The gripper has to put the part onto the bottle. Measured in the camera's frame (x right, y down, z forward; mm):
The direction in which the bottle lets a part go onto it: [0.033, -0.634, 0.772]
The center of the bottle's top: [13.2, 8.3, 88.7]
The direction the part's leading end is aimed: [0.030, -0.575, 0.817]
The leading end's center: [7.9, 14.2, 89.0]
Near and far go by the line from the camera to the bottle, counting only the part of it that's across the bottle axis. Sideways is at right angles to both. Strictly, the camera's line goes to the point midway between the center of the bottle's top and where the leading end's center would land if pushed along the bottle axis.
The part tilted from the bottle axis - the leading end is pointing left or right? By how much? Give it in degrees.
1° left

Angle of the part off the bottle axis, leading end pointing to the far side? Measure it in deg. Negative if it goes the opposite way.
4

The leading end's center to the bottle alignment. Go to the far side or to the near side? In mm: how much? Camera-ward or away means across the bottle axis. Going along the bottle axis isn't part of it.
4 mm to the near side

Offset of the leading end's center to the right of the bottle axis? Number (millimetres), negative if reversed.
-6
